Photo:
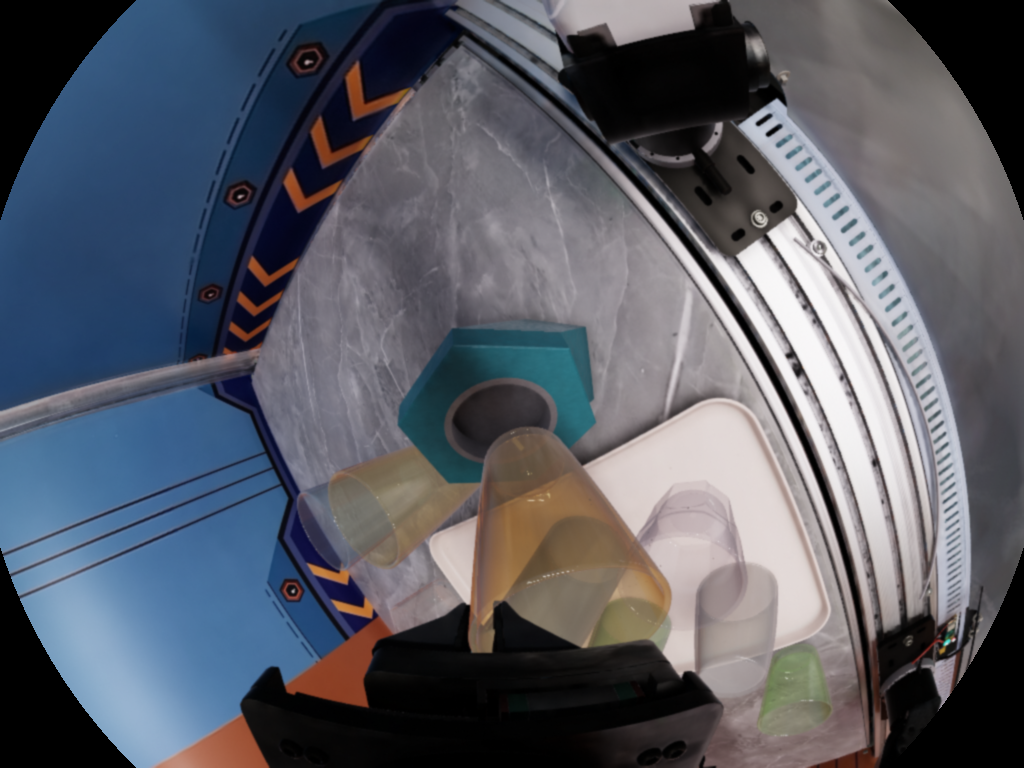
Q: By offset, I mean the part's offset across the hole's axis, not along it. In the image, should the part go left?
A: Yes
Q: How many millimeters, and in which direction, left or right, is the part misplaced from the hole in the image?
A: 9.7 mm, right
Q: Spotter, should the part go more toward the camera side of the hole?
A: Yes
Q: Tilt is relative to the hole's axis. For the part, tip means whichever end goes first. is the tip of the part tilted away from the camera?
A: yes
